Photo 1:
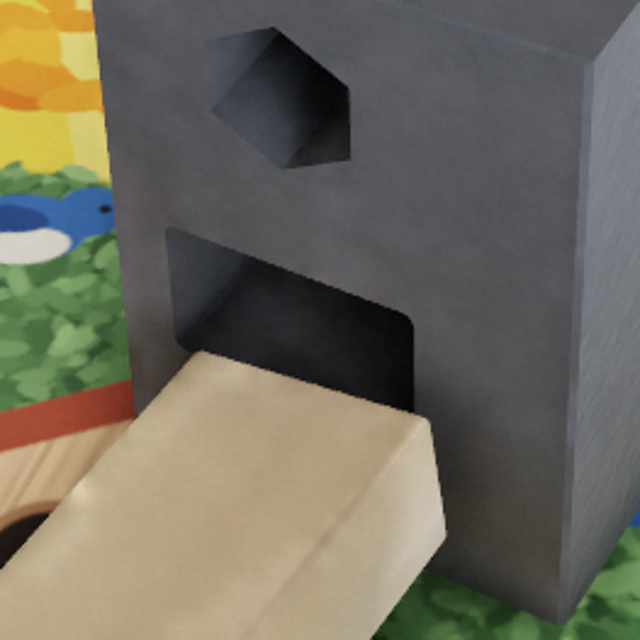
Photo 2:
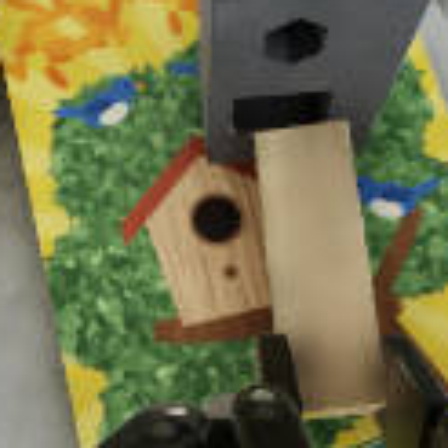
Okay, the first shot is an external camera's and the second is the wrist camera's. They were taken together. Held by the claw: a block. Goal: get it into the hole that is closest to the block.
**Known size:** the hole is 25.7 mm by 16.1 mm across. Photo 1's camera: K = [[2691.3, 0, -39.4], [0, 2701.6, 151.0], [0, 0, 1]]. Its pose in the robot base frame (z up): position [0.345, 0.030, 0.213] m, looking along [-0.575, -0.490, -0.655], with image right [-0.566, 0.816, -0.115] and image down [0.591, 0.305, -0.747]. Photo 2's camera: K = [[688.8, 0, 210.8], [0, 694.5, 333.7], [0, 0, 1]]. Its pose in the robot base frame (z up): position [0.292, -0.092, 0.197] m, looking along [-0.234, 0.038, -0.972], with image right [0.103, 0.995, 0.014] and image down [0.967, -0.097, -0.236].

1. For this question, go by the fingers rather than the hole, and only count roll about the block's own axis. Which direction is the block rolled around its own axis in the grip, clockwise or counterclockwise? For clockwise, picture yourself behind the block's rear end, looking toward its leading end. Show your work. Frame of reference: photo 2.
Across its leading end, its midline runs from (255, 146) to (345, 132)
Square in the fingers, that would run from (255, 142) to (344, 136)
So it's rolled about 8° counterclockwise
Answer: counterclockwise
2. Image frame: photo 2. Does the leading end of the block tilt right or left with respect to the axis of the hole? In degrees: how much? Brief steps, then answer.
Leading end at (300, 139)
50 mm back along its center line: (324, 316)
If it were straight, that would be at (326, 317)
The difference has a component of 1.4 px left
At about 3.98 px/mm, that's 1.4 / 3.98 = 0.4 mm
Its rear end leans asin(0.4 / 50) = 0° that way
Answer: 0°
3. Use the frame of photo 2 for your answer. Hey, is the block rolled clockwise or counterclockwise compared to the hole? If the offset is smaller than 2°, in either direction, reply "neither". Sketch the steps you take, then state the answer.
Across its leading end, its midline runs from (255, 146) to (345, 132)
Matched to the hole, that would run from (255, 143) to (344, 136)
So it's rolled about 8° counterclockwise
Answer: counterclockwise
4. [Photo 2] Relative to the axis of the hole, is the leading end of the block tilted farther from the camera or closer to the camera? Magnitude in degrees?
farther, 1°
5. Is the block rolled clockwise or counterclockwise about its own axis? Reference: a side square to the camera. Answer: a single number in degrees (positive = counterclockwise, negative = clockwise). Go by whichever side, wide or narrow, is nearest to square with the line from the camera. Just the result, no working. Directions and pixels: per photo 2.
-4
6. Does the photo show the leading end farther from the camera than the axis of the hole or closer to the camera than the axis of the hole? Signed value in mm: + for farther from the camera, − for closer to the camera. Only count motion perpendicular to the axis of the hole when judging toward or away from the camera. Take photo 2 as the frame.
8.5
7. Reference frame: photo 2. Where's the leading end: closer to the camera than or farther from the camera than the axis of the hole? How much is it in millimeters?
farther, 8.5 mm
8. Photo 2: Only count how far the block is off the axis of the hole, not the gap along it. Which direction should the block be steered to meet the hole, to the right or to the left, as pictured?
It should be steered to the left.
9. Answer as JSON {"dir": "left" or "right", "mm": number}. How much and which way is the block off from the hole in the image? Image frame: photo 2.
{"dir": "right", "mm": 4.0}
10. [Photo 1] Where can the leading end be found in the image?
(322, 439)
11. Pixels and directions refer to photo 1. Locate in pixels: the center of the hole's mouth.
(289, 332)
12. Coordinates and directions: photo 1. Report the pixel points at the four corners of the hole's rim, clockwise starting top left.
(164, 223), (414, 317), (414, 441), (175, 345)
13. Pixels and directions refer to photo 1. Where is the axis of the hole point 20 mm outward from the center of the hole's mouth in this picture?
(176, 475)
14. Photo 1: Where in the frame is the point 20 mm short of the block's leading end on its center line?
(208, 584)
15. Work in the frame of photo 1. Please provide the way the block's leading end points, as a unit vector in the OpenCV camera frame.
[0.58, -0.57, 0.58]
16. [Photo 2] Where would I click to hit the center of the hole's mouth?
(280, 111)
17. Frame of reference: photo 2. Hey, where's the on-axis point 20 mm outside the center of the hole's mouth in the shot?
(290, 182)
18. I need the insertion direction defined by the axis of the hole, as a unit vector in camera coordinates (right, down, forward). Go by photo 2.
[-0.10, -0.97, 0.23]
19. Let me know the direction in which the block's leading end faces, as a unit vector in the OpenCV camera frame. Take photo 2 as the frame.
[-0.09, -0.96, 0.26]
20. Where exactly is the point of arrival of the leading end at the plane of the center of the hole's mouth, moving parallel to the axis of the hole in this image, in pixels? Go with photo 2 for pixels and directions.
(298, 125)
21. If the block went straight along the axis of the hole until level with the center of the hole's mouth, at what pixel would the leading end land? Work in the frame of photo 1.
(345, 409)
